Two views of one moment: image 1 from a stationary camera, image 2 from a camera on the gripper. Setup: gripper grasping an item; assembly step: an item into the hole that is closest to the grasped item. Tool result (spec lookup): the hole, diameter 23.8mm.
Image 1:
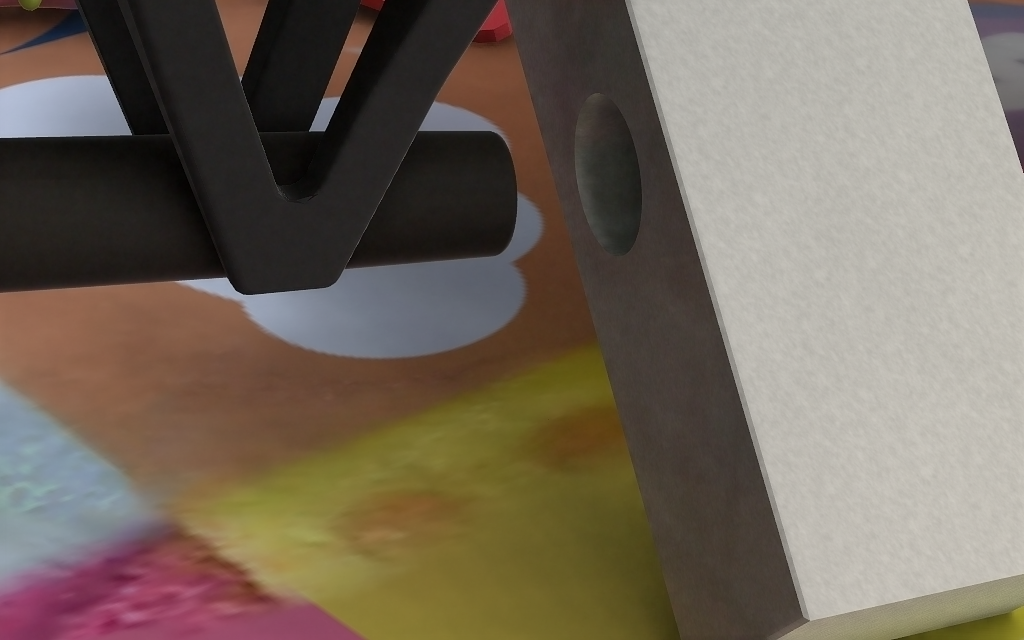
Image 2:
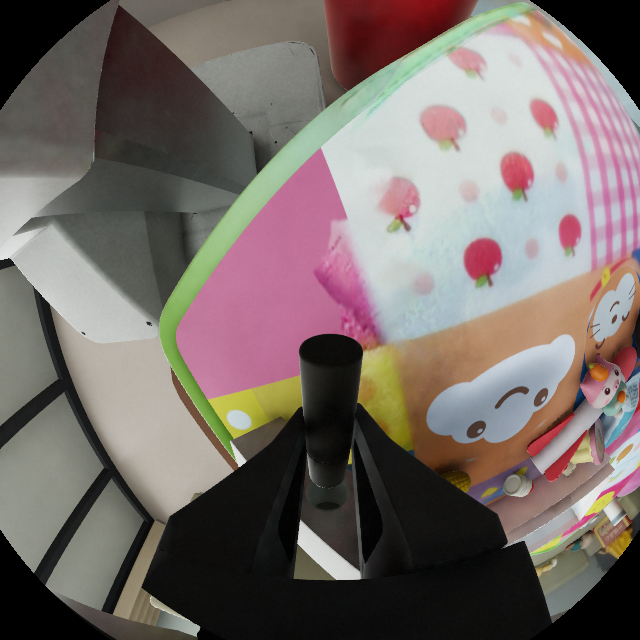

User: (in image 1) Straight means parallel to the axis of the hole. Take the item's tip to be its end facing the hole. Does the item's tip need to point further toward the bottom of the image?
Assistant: No
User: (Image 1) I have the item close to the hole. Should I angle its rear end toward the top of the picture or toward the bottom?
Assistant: Bottom
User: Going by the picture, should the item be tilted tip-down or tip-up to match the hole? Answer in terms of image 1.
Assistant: tip-up
